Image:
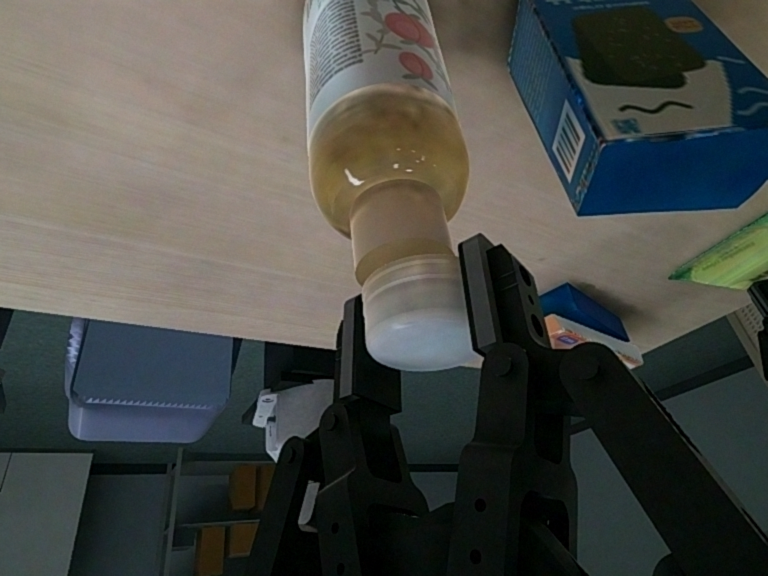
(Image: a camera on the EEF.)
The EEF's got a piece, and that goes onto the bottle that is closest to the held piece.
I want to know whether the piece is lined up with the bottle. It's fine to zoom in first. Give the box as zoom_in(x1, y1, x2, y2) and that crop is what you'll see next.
zoom_in(280, 220, 540, 480)
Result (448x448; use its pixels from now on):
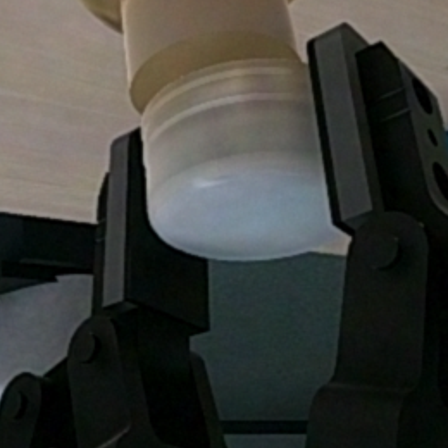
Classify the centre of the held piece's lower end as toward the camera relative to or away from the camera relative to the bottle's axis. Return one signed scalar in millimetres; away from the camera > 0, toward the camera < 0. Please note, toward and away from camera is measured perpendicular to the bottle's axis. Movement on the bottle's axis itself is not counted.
-3
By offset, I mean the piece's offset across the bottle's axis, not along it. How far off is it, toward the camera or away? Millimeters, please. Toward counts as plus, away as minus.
+3 mm
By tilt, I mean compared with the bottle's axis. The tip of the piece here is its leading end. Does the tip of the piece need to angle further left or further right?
Further left
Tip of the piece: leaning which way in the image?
Right
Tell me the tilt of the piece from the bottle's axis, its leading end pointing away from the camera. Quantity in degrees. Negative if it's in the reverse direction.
0.0
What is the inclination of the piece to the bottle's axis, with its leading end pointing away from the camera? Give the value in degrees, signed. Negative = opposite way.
0.0
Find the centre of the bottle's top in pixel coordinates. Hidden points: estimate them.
[216, 86]
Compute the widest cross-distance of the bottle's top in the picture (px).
176 px
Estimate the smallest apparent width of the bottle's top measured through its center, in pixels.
98 px
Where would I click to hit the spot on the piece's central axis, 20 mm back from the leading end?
[259, 217]
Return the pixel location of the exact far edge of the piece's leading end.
[256, 170]
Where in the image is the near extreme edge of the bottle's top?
[205, 32]
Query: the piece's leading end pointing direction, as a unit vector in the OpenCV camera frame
[-0.05, -0.85, 0.53]
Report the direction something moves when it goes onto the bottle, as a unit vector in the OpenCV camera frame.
[-0.12, -0.84, 0.53]
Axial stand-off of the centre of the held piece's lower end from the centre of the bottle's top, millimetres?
11 mm
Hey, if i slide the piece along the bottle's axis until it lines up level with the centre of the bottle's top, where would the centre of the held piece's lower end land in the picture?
[239, 72]
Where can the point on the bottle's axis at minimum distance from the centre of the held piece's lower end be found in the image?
[225, 134]
